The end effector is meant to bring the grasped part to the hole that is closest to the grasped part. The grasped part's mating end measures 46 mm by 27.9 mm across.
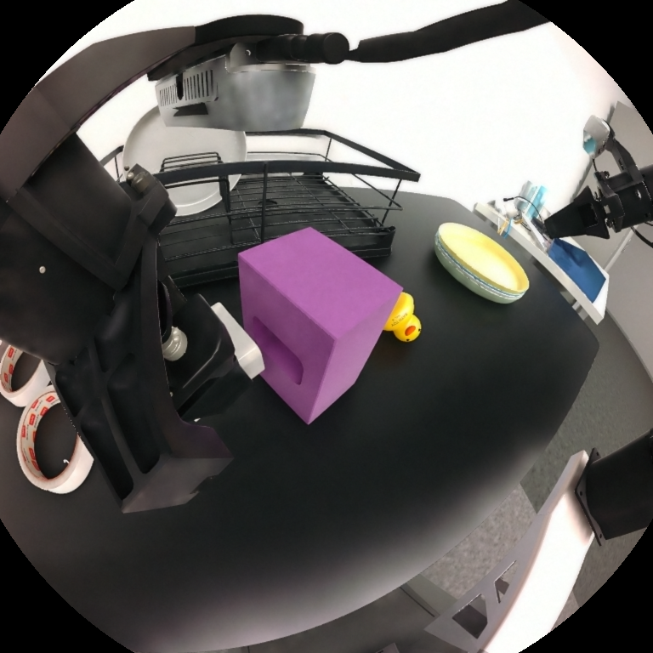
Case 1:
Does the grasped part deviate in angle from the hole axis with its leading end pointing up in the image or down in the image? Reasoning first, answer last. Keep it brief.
Leading end at (240, 335)
10 mm back along its center line: (226, 344)
If it were straight, that would be at (226, 343)
The difference has a component of 0.7 px down in the image
At about 1.73 px/mm, that's 0.7 / 1.73 = 0.4 mm
Its rear end leans asin(0.4 / 10) = 2° that way, so its leading end points up in the image
Answer: Up

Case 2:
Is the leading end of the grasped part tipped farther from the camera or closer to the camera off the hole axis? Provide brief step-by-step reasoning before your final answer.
If it were straight, the grasped part would be seen about 73° from end-on
It's seen about 78° from end-on
Its rear end leans 78 - 73 = 5° farther from the camera, so its leading end points closer to the camera
Answer: Closer

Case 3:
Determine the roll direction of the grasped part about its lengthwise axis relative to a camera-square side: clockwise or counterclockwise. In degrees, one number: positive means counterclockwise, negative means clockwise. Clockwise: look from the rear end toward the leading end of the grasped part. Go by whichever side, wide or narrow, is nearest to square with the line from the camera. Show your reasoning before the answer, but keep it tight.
Across its leading end, its midline runs from (221, 312) to (263, 361)
Square to the camera, that would run from (220, 302) to (261, 367)
So it's rolled about 34° counterclockwise
Answer: +34
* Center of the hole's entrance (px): (276, 351)
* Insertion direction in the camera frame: [0.68, -0.47, 0.56]
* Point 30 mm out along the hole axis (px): (236, 377)
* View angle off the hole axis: 68°
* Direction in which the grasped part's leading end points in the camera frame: [0.71, -0.53, 0.47]
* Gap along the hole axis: 14.4 mm
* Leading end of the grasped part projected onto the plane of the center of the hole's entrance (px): (259, 324)
